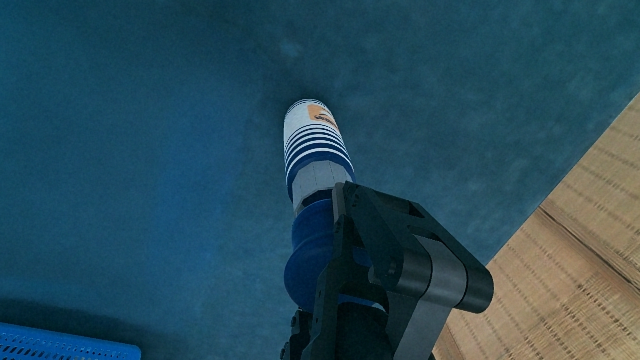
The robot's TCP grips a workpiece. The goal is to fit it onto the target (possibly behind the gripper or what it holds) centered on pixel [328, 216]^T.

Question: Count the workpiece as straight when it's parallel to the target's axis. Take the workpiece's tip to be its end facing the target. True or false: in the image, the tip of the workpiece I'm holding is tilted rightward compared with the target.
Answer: True
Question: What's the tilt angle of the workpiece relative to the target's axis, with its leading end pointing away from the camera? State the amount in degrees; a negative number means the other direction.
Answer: 1
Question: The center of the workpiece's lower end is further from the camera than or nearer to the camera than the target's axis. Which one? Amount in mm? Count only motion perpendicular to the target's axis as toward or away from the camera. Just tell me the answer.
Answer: Further, 5.0 mm
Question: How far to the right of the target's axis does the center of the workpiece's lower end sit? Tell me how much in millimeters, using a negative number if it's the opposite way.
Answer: 0.5
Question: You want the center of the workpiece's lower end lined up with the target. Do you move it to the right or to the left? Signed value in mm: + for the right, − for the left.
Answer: -0.5
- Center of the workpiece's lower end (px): (333, 234)
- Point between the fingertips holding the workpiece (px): (335, 232)
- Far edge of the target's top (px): (334, 243)
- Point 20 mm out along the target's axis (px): (332, 238)
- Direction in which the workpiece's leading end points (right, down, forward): [-0.01, -0.47, 0.89]
